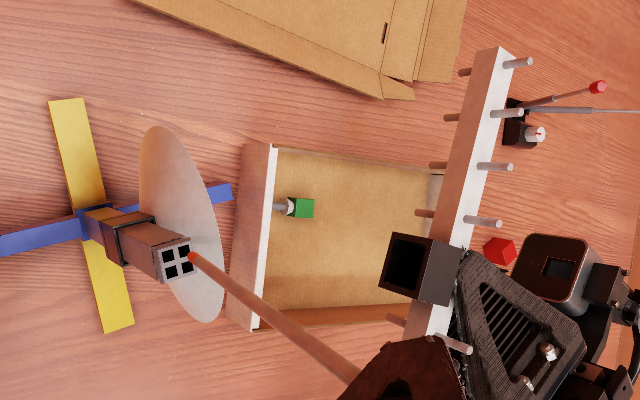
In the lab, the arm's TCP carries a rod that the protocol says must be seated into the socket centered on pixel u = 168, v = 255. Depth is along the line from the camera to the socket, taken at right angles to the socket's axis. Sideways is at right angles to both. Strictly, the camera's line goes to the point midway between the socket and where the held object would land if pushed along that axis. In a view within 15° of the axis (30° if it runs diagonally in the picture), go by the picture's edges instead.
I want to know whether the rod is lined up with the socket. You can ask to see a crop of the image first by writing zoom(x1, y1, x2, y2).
zoom(130, 210, 230, 310)
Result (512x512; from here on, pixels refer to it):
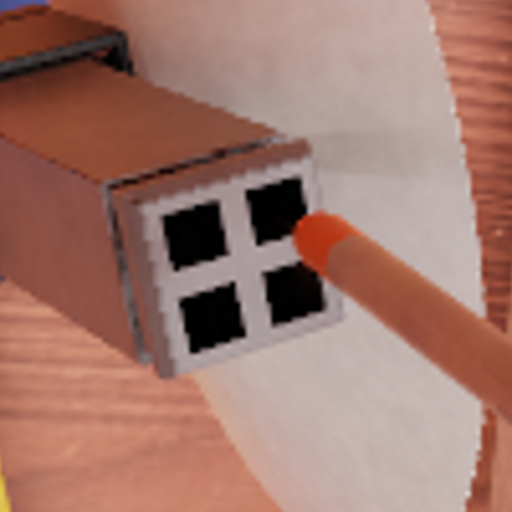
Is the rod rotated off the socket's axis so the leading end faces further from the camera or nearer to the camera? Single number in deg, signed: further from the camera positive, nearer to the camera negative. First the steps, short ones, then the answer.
If it were straight, the rod would be seen about 22° from end-on
It's seen about 21° from end-on
Its rear end leans 22 - 21 = 1° nearer to the camera, so its leading end points further from the camera
Final answer: 1
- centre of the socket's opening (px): (195, 235)
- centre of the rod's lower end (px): (307, 228)
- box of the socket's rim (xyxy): [159, 198, 230, 272]
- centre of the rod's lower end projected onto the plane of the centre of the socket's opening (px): (250, 199)
